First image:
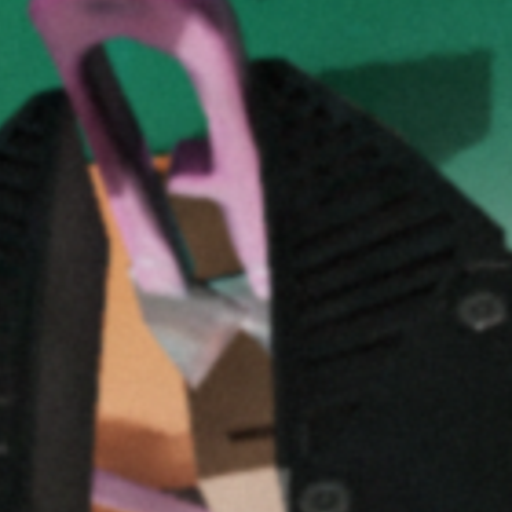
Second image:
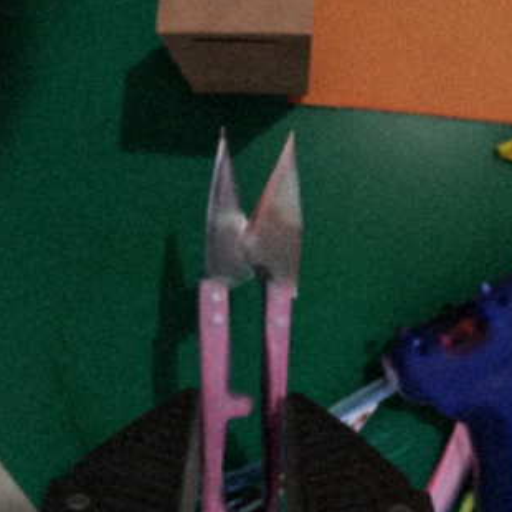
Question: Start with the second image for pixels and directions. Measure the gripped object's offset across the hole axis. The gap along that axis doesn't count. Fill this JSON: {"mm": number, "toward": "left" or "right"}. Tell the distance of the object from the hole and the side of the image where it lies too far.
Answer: {"mm": 6.6, "toward": "right"}
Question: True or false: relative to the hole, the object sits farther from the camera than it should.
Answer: False
